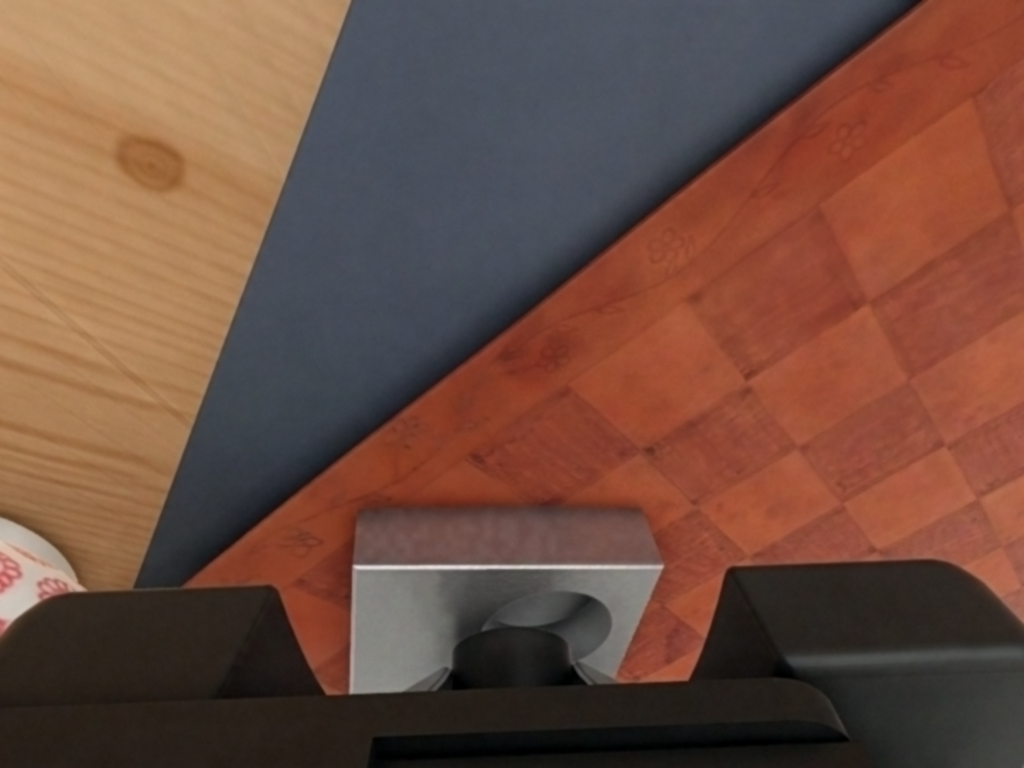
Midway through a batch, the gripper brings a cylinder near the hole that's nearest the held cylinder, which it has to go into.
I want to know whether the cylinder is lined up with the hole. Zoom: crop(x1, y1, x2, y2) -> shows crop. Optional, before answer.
crop(360, 448, 680, 768)
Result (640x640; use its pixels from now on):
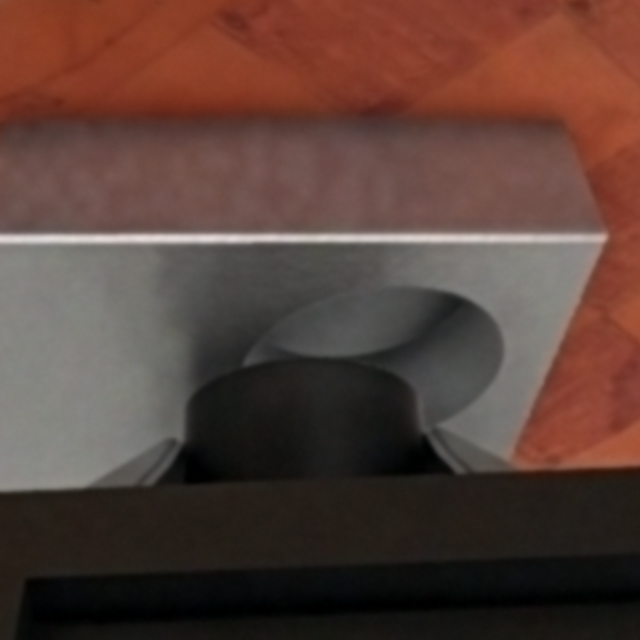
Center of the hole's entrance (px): x=373, y=370
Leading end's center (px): x=302, y=408
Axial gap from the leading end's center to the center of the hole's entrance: 4.0 mm
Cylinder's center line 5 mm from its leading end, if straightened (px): x=307, y=447
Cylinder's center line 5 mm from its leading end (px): x=304, y=450
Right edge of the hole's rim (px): x=504, y=347
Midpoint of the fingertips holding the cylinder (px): x=296, y=464
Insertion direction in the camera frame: [-0.13, -0.58, 0.80]
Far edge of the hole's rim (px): x=382, y=442
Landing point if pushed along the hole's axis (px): x=298, y=379
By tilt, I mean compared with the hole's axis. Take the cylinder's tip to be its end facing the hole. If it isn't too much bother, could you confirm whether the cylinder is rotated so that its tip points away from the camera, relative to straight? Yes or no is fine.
No
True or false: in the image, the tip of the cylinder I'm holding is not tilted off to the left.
True
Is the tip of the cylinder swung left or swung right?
It's swung right.
